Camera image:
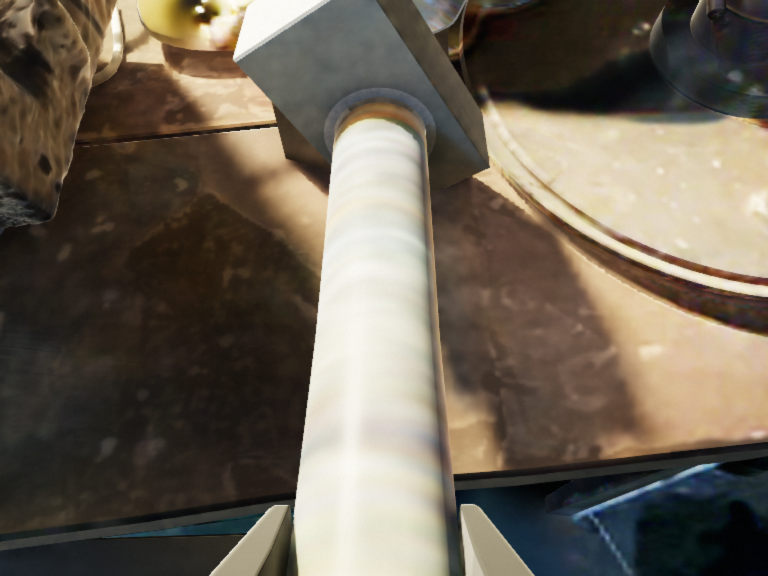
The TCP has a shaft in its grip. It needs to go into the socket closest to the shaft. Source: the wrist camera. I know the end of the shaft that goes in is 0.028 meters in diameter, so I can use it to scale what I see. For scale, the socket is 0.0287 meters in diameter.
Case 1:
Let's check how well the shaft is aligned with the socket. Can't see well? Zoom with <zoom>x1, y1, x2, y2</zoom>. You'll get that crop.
<zoom>200, 30, 650, 480</zoom>
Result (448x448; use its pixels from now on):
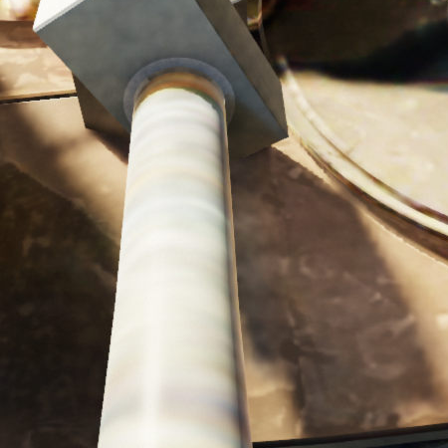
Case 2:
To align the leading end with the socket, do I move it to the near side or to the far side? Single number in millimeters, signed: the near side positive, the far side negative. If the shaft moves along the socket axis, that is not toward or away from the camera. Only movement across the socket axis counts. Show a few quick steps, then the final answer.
Leading end at (179, 112), socket at (179, 105)
Gap along the axis ≈ 5.9 mm
Pushed straight in, it lands at (179, 100)
Its miss has a component of 5.6 px to the near side
Scale that way ≈ 2.57 px/mm
Offset = 5.6 / 2.57 = 2.2 mm
So: -2.2
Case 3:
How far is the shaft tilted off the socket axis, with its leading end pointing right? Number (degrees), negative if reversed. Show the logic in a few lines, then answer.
Leading end at (179, 112)
50 mm back along its center line: (178, 222)
If it were straight, that would be at (176, 238)
The difference has a component of 0.7 px right
At about 3.94 px/mm, that's 0.7 / 3.94 = 0.2 mm
Its tail end leans asin(0.2 / 50) = 0° that way
So: 0
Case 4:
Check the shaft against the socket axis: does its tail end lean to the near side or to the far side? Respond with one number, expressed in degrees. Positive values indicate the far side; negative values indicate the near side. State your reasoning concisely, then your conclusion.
If it were straight, the shaft would be seen about 39° from end-on
It's seen about 32° from end-on
Its tail end leans 39 - 32 = 7° to the near side, so its leading end points to the far side
So: -7
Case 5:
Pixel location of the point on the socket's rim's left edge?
(133, 104)
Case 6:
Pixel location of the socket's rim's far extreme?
(178, 140)
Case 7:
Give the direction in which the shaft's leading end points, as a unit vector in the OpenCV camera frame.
[0.00, -0.71, 0.70]
